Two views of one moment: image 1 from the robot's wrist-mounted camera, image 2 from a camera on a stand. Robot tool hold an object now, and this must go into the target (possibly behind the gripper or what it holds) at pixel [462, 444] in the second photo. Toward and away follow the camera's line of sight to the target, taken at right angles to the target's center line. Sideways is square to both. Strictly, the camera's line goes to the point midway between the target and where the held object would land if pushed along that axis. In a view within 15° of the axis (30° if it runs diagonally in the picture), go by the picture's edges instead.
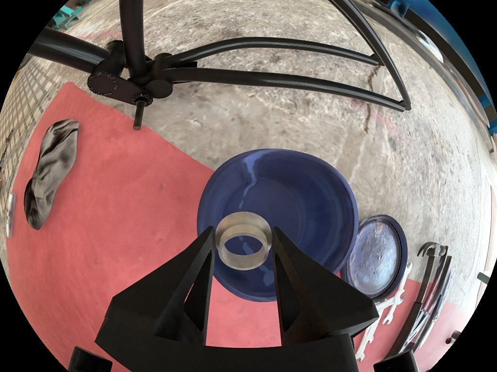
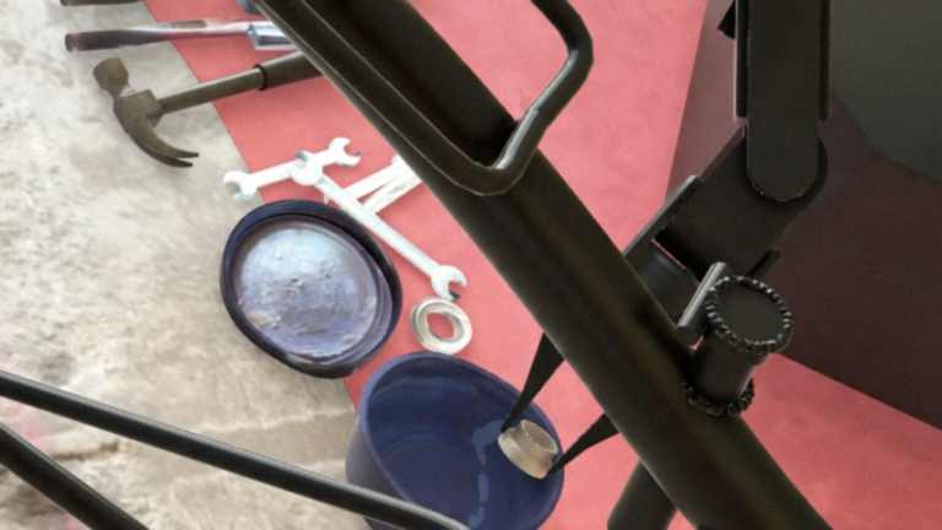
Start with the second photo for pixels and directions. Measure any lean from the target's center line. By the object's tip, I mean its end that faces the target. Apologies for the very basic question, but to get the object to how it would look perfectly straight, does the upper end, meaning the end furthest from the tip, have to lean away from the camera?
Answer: No

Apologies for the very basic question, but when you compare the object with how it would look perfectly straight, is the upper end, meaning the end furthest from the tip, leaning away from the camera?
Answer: Yes

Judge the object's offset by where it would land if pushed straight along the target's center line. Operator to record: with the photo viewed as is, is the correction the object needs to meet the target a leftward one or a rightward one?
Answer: Leftward

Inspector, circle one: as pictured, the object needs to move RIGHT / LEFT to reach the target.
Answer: Left

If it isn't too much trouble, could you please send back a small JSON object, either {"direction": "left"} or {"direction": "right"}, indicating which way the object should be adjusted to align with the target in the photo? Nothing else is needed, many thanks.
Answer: {"direction": "left"}
